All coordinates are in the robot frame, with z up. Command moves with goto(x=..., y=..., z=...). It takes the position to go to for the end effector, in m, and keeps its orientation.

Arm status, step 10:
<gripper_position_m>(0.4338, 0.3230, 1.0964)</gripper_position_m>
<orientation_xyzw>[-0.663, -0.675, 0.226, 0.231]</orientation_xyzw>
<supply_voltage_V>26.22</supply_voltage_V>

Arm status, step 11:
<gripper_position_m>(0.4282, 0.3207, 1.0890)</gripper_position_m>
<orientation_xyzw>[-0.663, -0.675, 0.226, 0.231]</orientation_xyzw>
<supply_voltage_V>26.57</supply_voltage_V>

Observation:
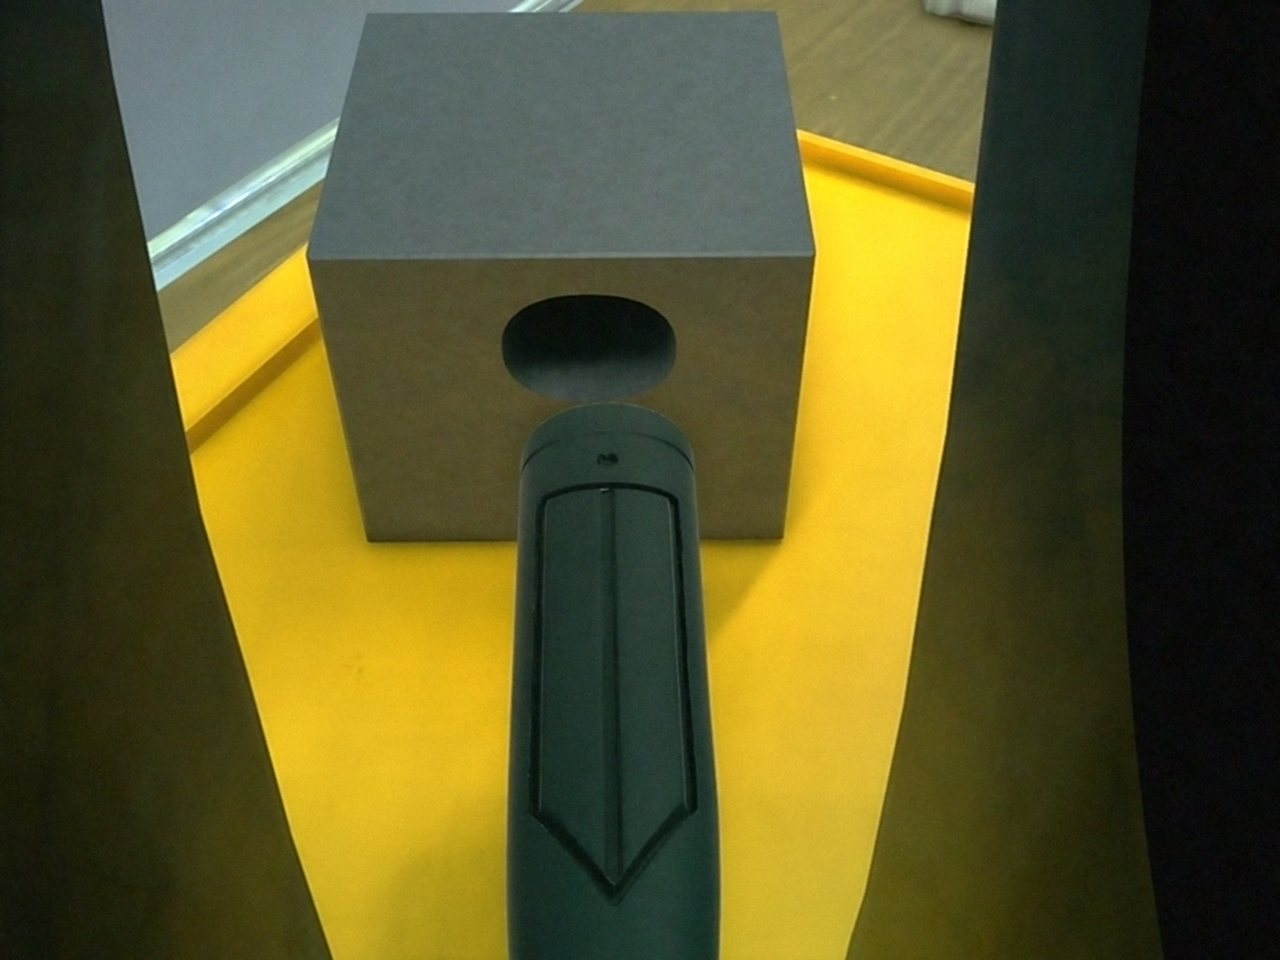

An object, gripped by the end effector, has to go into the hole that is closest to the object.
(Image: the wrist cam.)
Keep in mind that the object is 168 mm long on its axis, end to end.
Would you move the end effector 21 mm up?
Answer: goto(x=0.4282, y=0.3207, z=1.1100)
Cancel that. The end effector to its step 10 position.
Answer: goto(x=0.4338, y=0.3230, z=1.0964)
